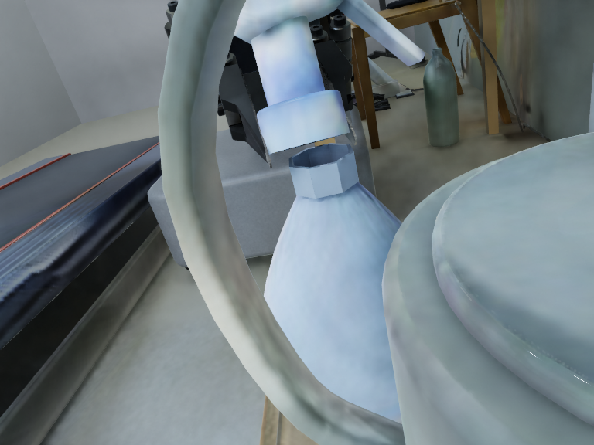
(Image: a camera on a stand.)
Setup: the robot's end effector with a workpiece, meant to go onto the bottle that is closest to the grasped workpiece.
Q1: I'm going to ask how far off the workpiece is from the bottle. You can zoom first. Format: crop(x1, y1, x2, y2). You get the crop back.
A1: crop(140, 0, 390, 250)
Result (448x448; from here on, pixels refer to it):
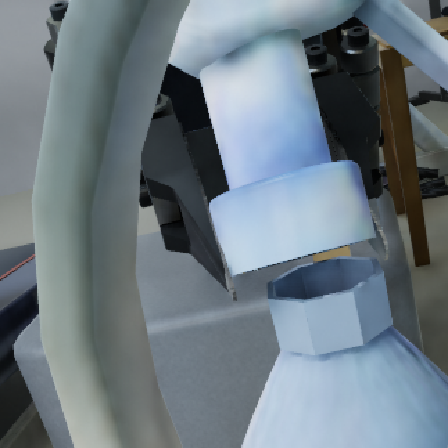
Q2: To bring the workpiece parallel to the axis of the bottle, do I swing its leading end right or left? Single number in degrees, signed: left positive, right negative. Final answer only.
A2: 2
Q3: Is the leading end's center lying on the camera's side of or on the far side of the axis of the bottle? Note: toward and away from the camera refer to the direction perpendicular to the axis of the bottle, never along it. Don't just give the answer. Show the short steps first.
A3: Leading end at (301,257), bottle at (323,277)
Gap along the axis ≈ 6.4 mm
Pushed straight on, it lands at (308,285)
Its miss has a component of 4.1 px towards the camera
Scale that way ≈ 1.49 px/mm
Offset = 4.1 / 1.49 = 2.8 mm
Final answer: camera's side
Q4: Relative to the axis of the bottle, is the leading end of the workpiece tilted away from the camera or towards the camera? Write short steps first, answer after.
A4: If it were straight, the workpiece would be seen about 73° from end-on
It's seen about 91° from end-on
Its rear end leans 91 - 73 = 18° away from the camera, so its leading end points towards the camera
Final answer: towards
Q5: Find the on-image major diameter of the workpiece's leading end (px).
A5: 153 px
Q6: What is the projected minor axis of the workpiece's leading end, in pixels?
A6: 2 px
